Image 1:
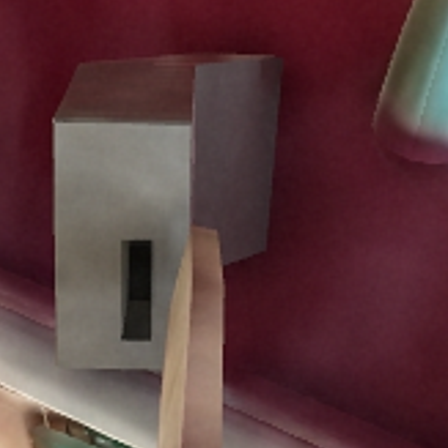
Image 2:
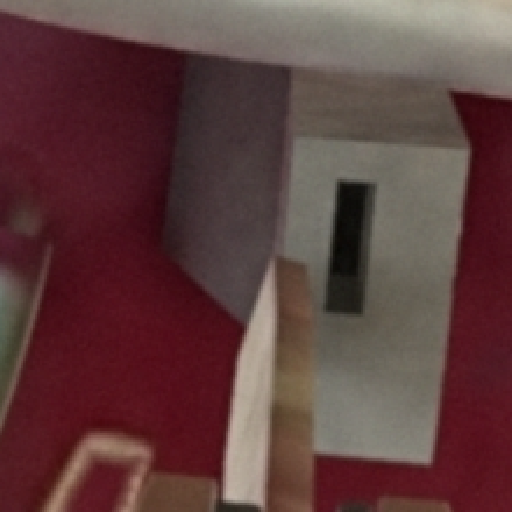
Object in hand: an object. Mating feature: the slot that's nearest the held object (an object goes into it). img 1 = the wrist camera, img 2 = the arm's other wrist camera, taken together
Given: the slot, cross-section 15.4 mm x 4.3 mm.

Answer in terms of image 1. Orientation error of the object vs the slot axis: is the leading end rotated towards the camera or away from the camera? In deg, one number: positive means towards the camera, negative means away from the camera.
1

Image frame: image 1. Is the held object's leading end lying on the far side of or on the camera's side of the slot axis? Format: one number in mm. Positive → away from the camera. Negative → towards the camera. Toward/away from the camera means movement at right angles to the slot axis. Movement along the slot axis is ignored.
-6.5

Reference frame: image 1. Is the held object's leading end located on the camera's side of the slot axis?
Yes

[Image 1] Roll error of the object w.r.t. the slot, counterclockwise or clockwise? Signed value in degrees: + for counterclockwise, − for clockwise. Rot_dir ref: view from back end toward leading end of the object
-13

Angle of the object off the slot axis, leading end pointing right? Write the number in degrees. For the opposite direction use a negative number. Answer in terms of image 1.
0
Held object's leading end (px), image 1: (193, 268)
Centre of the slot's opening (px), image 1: (136, 290)
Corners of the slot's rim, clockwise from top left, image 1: (121, 239), (152, 240), (151, 341), (121, 340)
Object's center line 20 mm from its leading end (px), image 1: (191, 327)
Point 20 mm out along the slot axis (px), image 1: (128, 347)
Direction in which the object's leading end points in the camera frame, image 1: [0.04, -0.27, 0.96]
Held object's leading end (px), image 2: (272, 310)
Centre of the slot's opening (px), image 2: (350, 248)
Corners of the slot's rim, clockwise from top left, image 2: (337, 179), (377, 182), (362, 315), (323, 312)
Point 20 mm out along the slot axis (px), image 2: (356, 301)
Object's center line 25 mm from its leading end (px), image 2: (270, 383)
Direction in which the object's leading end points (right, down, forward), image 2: [0.15, -0.26, 0.95]
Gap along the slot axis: 6.7 mm
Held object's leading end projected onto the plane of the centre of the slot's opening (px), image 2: (272, 292)
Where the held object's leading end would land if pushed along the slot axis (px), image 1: (193, 252)

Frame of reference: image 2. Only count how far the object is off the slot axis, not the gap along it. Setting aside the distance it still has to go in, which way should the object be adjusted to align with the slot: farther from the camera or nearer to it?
Nearer

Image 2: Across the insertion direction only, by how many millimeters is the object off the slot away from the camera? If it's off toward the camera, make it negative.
+4.8 mm
